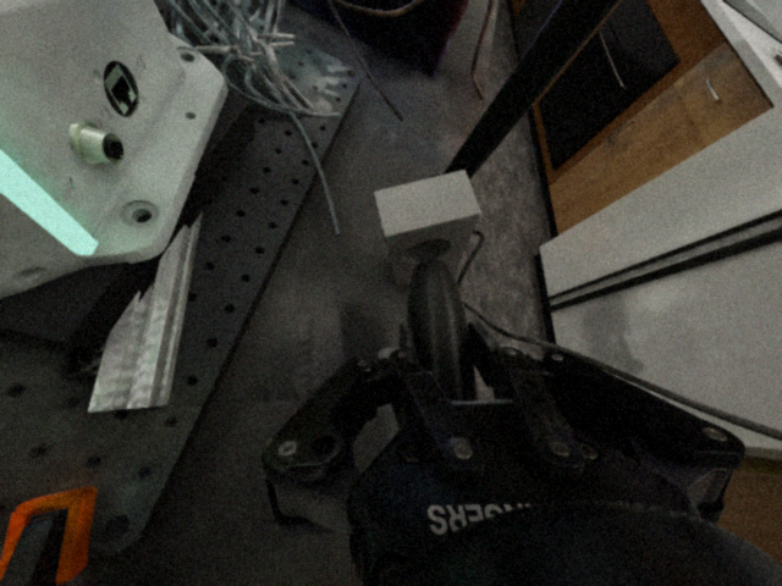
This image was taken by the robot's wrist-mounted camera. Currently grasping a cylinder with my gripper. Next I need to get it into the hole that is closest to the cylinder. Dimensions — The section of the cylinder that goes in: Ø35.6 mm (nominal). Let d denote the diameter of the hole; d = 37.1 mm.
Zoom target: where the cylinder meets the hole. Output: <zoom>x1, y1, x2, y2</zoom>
<zoom>310, 210, 520, 420</zoom>
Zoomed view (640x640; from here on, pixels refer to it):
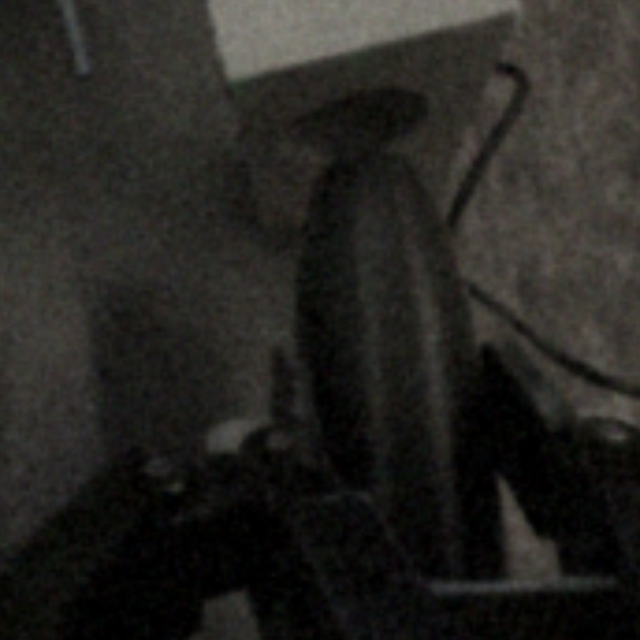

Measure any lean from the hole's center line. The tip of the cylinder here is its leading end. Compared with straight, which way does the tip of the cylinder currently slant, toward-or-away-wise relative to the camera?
Away from the camera

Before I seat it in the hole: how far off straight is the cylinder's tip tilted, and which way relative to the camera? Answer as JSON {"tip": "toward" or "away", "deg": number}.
{"tip": "away", "deg": 6}

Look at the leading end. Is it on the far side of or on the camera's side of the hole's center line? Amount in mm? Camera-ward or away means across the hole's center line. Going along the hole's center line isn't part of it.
Hard to tell from this view: probably between 8.0 mm to the camera's side and 2.0 mm to the far side. I'd look again from closer, or from another side.

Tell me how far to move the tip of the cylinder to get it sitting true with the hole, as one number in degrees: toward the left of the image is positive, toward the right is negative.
9°

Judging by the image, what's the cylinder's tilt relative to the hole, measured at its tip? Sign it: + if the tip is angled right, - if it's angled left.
9°
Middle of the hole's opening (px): [354, 129]
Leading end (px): [366, 173]
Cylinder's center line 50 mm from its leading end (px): [388, 385]
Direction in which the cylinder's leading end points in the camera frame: [-0.04, -0.93, 0.36]
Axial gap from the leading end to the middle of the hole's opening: 11.8 mm
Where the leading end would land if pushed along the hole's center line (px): [353, 129]
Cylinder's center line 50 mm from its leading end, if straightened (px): [427, 382]
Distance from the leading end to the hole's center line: 0.0 mm
